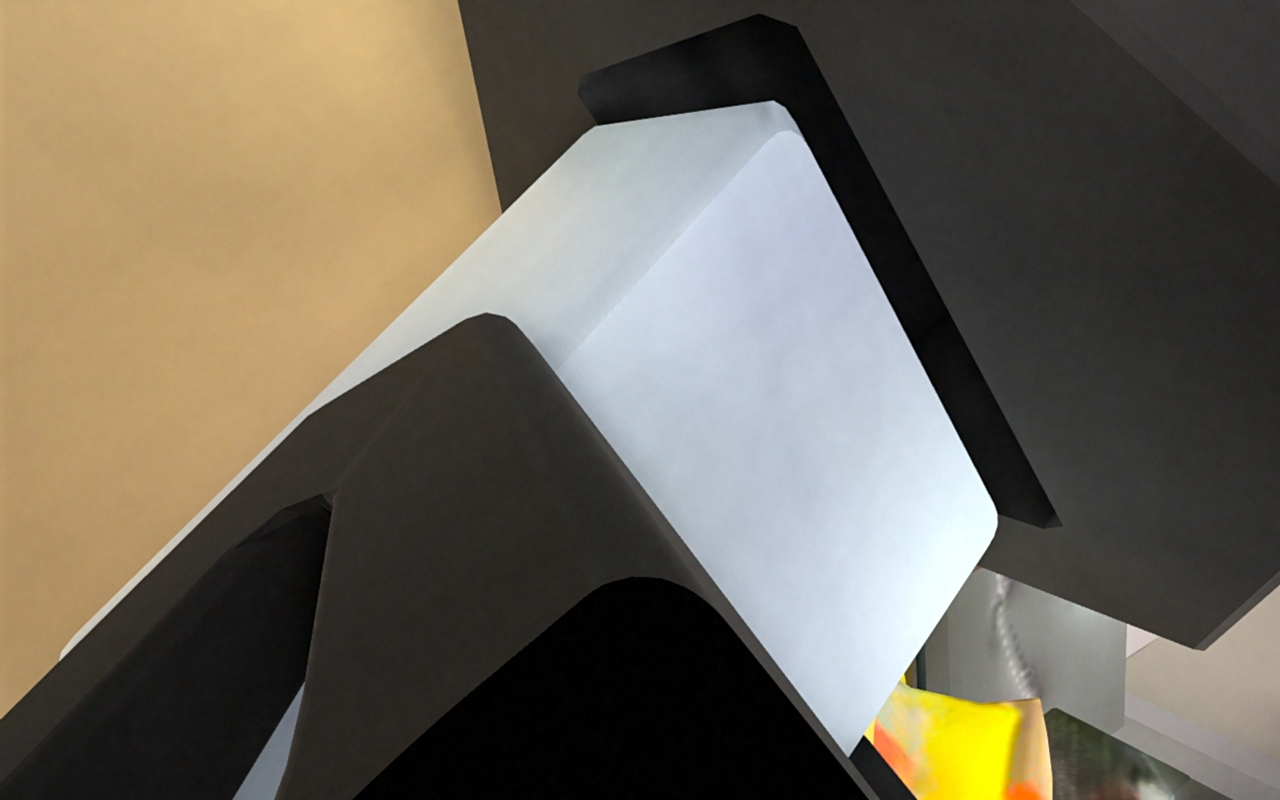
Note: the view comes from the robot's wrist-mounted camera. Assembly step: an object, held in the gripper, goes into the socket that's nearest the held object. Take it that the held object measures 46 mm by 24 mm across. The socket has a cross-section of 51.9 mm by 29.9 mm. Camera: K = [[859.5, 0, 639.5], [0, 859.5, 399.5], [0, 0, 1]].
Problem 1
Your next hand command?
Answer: Turn the object 4 degrees counterclockwise, as seen from its rear end. Then push it straight in.

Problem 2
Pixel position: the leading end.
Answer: (815, 319)

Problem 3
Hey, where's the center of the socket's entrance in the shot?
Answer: (816, 307)

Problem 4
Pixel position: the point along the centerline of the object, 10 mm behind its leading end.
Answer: (747, 401)

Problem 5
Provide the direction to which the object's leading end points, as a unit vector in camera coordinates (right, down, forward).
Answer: [0.63, -0.72, 0.29]

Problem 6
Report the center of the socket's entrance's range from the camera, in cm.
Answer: 7.8 cm

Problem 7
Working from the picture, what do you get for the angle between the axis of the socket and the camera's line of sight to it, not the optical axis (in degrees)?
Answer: 63

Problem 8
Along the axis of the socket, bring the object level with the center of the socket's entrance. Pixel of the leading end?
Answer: (822, 311)
